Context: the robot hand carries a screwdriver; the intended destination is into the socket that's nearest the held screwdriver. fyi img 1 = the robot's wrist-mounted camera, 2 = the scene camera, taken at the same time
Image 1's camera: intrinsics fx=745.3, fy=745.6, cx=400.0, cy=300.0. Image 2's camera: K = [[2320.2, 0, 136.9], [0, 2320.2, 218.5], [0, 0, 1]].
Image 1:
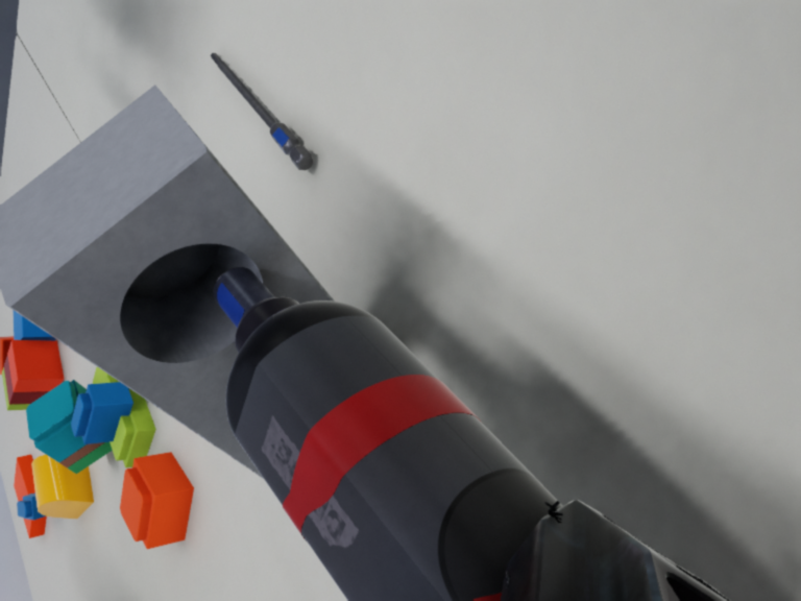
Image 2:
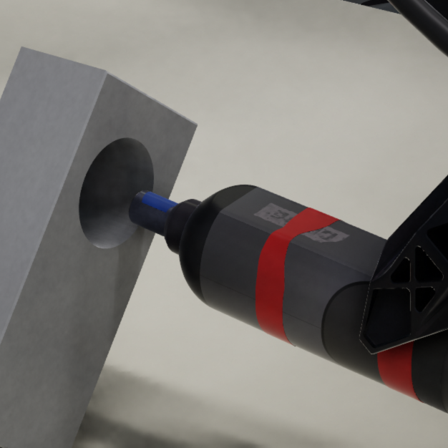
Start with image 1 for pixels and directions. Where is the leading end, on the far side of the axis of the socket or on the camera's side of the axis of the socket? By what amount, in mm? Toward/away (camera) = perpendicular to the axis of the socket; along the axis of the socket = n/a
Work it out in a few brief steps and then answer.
Image 1: leading end at (233, 285), socket at (195, 305)
Image 2: leading end at (139, 206), socket at (116, 193)
Let g be the gap along the axis, d the offset away from image 1's camera, and s the offset to the right in image 1
s ≈ 9.5 mm
In image 1 it looks 0.2 mm out along the axis: 0.66 g + 0.75 d - 0.03 s = 0.2
In image 2 it looks 7.4 mm out along the axis: 0.79 g - 0.17 d + 0.59 s = 7.4
Solving: g = 2.0 mm, d = -1.1 mm
Final answer: camera's side, 1.1 mm

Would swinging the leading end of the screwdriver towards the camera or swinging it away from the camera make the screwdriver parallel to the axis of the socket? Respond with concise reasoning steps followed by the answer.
If it were straight, the screwdriver would be seen about 41° from end-on
It's seen about 45° from end-on
Its tail end leans 45 - 41 = 4° away from the camera, so its leading end points towards the camera
Final answer: away
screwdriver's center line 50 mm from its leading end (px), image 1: (357, 434)
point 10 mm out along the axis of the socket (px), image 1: (211, 332)
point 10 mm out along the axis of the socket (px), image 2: (143, 202)
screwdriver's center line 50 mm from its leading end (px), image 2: (277, 265)
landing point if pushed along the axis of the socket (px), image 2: (134, 204)
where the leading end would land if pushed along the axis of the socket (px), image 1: (230, 280)
